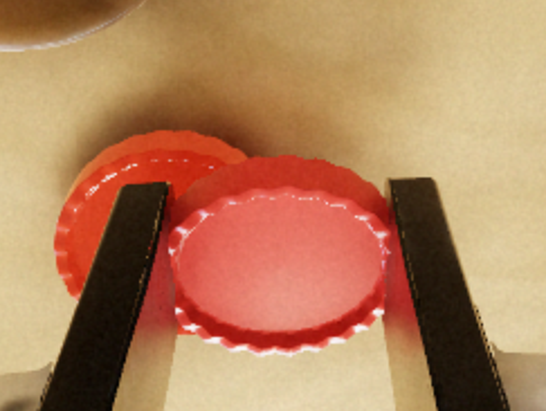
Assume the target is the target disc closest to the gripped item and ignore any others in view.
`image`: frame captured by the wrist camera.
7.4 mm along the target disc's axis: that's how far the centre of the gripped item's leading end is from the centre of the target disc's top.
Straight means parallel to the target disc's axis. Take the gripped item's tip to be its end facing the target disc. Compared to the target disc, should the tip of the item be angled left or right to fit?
Left.
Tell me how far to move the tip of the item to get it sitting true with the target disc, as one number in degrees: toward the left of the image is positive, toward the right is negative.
2.2°
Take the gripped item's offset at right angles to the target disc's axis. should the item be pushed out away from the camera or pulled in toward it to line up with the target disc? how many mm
pushed out away from the camera, 6.8 mm
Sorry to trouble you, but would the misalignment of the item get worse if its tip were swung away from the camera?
No
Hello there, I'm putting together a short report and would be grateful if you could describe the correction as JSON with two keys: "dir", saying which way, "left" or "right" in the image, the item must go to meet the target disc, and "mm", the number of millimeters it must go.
{"dir": "left", "mm": 15.6}
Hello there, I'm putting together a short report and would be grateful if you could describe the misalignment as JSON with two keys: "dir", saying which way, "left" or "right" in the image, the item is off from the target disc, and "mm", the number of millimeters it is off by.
{"dir": "right", "mm": 15.6}
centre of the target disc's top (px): (167, 248)
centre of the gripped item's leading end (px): (281, 240)
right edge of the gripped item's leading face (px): (397, 245)
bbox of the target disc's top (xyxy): [52, 150, 277, 340]
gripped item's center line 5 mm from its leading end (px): (280, 272)
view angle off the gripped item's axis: 49.3°
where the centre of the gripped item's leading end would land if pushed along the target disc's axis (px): (279, 208)
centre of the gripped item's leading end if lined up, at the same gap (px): (161, 284)
